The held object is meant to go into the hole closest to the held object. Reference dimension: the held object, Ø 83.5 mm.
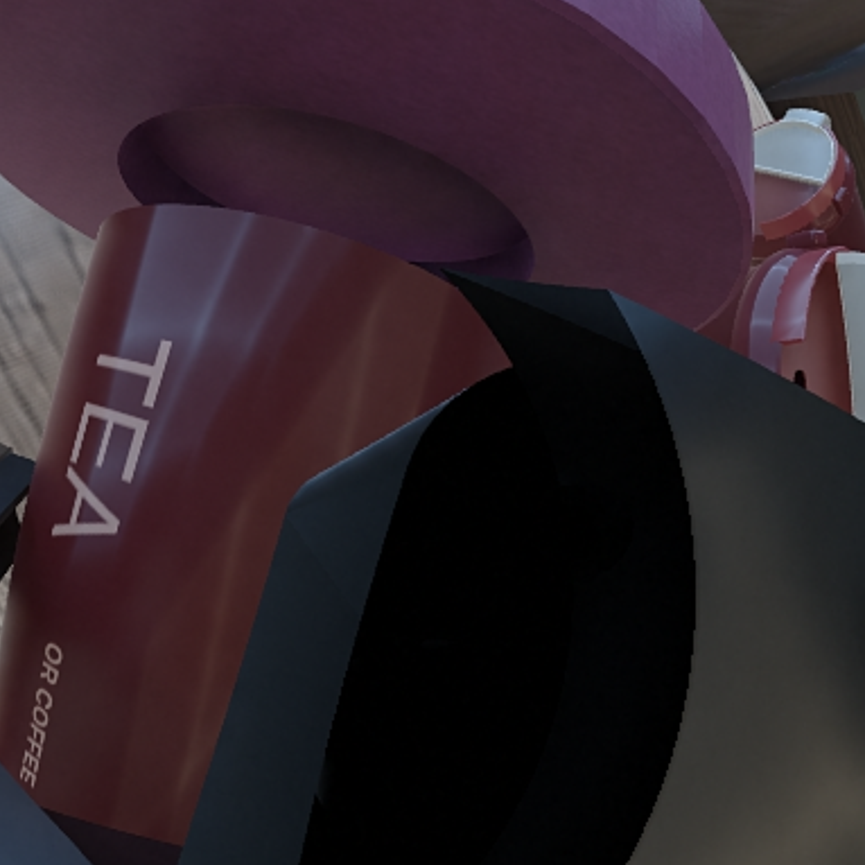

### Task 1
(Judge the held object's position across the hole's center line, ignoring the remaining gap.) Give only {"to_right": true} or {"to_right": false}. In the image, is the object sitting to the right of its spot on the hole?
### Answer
{"to_right": true}
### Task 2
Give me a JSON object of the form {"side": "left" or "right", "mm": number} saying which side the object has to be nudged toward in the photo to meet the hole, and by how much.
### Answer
{"side": "left", "mm": 1.6}
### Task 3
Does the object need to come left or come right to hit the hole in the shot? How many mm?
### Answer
Left, 1.6 mm
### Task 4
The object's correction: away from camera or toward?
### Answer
Away from the camera.
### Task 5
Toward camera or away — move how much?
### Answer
5.7 mm away from the camera.
